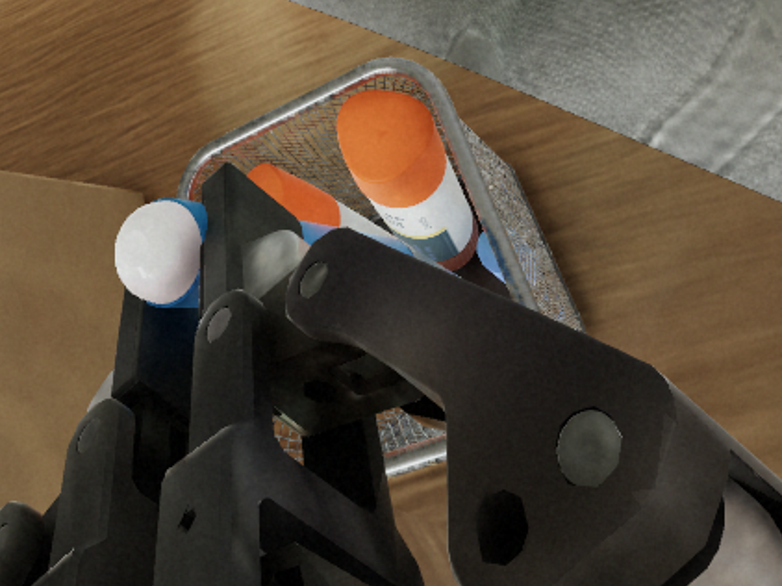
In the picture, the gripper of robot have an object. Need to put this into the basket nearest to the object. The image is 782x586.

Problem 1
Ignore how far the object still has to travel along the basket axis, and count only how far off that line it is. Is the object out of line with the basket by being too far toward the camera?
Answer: Yes
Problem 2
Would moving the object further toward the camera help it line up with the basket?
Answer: No
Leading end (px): (387, 271)
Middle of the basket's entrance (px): (334, 267)
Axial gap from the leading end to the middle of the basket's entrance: 2.7 mm
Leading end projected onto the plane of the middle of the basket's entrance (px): (391, 271)
